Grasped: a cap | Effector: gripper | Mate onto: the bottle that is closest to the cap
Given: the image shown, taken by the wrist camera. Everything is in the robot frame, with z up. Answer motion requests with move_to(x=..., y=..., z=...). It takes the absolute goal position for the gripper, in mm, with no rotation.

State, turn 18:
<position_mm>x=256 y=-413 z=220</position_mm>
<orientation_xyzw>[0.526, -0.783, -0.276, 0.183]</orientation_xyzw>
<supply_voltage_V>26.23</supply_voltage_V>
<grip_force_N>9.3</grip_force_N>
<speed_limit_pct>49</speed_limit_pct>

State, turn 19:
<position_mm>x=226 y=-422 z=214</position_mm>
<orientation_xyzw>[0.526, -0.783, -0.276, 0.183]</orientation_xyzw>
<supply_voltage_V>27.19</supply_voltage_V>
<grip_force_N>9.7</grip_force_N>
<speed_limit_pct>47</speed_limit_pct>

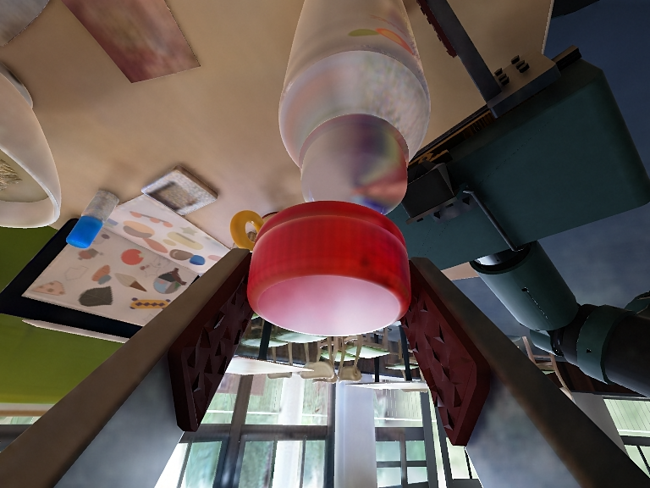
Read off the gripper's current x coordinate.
226
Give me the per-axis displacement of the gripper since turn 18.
x=-30 y=-9 z=-6
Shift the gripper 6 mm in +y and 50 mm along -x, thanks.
move_to(x=176, y=-416, z=214)
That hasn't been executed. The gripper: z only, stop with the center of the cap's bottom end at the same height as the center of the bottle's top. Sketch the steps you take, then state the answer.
Now at x=226 y=-422 z=214
Move by x=0 y=0 z=-26
x: 226 + 0 = 226
y: -422 + 0 = -422
z: 214 - 26 = 188
=> move_to(x=226, y=-422, z=188)
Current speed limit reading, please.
47%
